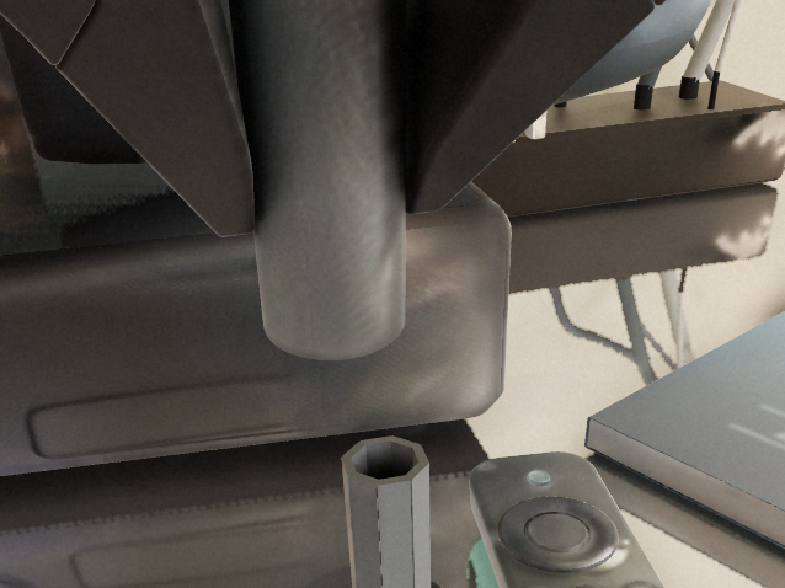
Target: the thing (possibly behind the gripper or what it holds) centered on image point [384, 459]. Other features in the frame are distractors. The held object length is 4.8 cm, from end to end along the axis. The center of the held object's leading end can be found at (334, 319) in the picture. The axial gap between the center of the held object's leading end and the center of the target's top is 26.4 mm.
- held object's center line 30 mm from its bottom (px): (320, 55)
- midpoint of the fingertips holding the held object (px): (312, 202)
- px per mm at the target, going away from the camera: 3.8
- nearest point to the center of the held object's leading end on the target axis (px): (376, 289)
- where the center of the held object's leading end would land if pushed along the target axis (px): (348, 495)
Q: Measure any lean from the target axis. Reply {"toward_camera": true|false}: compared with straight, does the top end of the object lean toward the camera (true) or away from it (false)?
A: {"toward_camera": true}
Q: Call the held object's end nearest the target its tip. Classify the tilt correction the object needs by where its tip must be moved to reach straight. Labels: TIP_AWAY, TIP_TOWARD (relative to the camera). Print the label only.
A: TIP_TOWARD
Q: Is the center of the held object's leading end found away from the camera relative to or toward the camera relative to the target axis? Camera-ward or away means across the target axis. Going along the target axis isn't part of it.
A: toward
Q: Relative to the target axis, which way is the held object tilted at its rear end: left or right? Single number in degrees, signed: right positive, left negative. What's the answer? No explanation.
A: +2
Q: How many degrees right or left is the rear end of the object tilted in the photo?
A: 2° right.
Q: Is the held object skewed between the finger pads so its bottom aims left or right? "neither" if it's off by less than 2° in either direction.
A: neither
